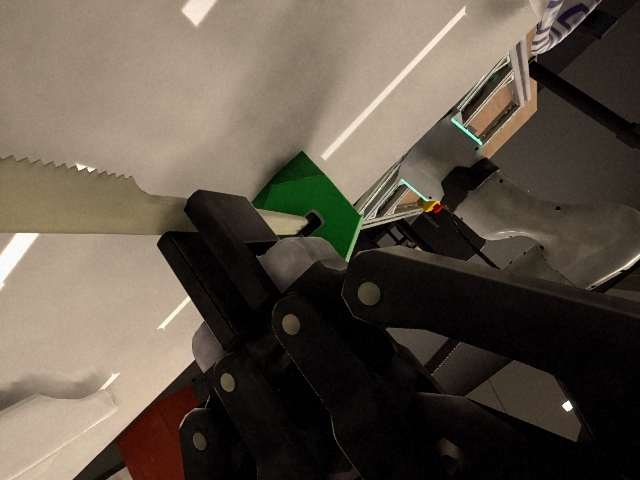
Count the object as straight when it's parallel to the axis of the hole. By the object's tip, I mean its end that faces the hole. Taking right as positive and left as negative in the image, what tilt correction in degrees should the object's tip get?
-15°
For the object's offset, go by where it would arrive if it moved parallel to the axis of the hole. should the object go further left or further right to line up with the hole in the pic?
further right
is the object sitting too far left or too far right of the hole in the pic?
too far left
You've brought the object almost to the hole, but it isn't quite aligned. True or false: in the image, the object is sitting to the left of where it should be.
True
